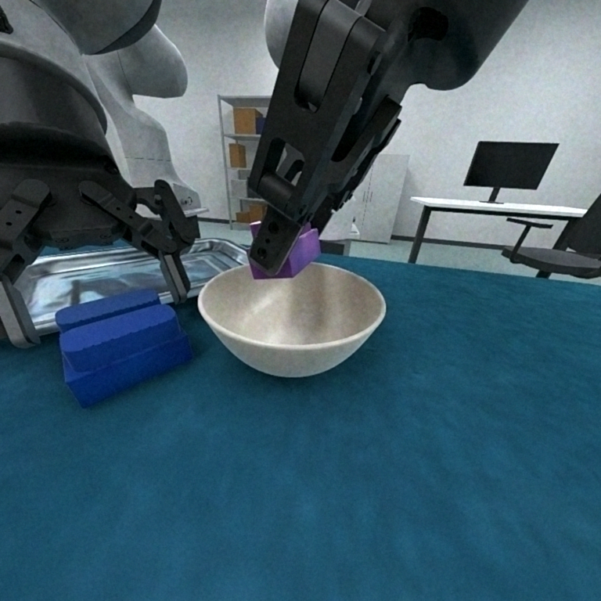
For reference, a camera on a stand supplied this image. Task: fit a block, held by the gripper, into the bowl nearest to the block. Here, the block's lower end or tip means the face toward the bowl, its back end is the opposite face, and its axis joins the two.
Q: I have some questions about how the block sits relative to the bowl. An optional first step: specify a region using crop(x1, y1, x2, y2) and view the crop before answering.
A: crop(120, 140, 440, 460)
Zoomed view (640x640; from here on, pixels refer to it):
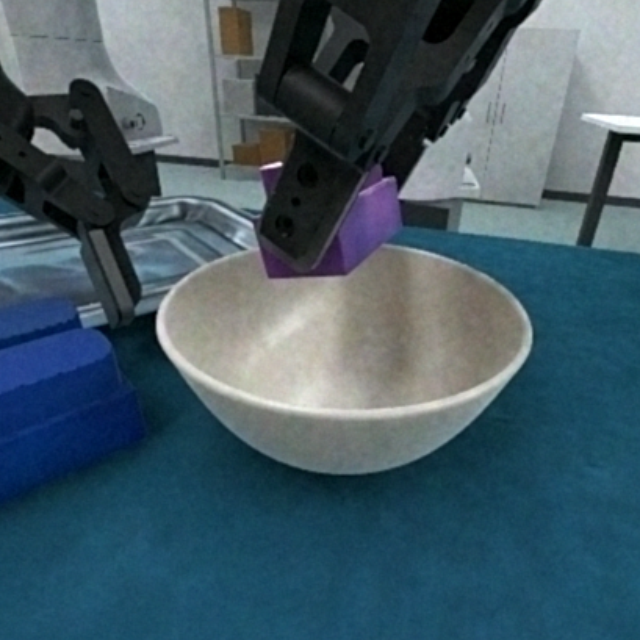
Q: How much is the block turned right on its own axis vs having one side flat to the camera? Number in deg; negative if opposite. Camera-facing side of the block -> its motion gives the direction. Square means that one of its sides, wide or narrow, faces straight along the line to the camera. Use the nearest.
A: -27
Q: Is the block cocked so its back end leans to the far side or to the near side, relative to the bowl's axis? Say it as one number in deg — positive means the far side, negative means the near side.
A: 6
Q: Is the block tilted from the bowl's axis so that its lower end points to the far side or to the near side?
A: near side
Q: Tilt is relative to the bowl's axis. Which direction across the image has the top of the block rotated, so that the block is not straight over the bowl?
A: Left
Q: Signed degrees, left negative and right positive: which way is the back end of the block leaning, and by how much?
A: -13°
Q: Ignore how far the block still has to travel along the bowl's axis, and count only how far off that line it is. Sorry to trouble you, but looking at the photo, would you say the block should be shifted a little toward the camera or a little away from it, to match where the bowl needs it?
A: toward
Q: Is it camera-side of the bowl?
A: No.
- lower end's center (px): x=343, y=251
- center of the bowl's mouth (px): x=348, y=297
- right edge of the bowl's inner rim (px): x=516, y=303
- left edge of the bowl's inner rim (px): x=175, y=291
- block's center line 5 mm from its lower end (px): x=340, y=238
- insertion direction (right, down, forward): [-0.05, 0.88, 0.48]
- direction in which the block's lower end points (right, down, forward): [0.17, 0.91, 0.39]
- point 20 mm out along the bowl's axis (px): x=350, y=240
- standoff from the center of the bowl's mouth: 6.0 mm
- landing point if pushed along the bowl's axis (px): x=342, y=265
